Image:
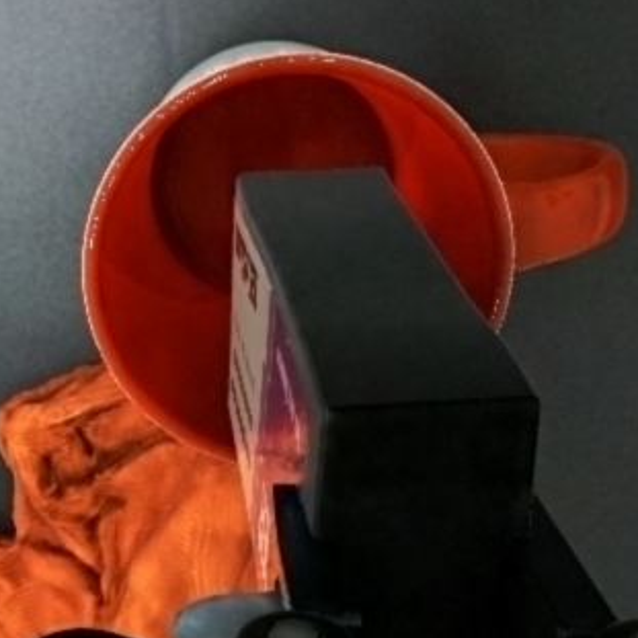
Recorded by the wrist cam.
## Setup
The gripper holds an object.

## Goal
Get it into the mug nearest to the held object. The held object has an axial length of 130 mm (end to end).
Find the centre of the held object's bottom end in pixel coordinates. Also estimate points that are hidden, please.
(301, 293)
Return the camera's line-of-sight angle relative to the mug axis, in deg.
16.1 deg
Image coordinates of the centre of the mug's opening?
(296, 276)
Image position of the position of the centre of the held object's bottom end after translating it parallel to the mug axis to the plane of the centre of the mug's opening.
(301, 293)
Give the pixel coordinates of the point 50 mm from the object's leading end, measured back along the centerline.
(332, 377)
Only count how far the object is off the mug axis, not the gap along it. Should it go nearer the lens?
Yes
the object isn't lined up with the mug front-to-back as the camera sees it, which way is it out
back, away from the camera
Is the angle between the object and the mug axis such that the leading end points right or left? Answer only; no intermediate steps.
left
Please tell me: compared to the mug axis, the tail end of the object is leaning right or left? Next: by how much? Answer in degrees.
right, 1.7 deg
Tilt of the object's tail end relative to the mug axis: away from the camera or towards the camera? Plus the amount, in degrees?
away, 1.2 deg
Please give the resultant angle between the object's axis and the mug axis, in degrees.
2.1 deg
